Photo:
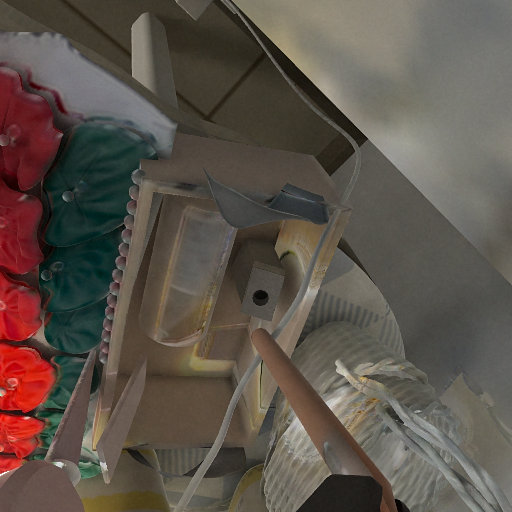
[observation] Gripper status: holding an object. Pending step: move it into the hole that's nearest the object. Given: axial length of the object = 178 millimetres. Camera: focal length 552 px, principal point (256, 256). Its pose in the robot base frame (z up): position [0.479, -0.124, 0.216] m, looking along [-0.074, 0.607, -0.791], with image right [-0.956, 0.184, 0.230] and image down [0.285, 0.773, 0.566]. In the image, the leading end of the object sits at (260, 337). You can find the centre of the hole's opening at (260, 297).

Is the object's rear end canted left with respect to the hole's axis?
no
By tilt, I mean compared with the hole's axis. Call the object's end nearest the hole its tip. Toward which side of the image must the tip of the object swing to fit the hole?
Right
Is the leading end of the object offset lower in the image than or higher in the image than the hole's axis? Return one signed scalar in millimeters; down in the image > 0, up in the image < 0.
1.5
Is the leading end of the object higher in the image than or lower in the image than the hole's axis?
lower
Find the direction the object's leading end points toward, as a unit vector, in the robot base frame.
[0.04, 0.52, -0.85]
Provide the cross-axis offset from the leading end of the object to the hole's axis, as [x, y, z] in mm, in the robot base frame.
[0.3, -1.5, -0.9]
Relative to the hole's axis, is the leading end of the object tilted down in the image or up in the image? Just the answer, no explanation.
down
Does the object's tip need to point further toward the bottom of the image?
No
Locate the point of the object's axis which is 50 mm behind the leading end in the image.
(278, 363)
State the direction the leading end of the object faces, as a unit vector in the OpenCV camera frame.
[-0.14, -0.07, 0.99]
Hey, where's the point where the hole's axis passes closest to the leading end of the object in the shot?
(258, 334)
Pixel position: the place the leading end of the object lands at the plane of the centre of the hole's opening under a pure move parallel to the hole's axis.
(261, 300)
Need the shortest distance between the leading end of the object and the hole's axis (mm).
1.7 mm
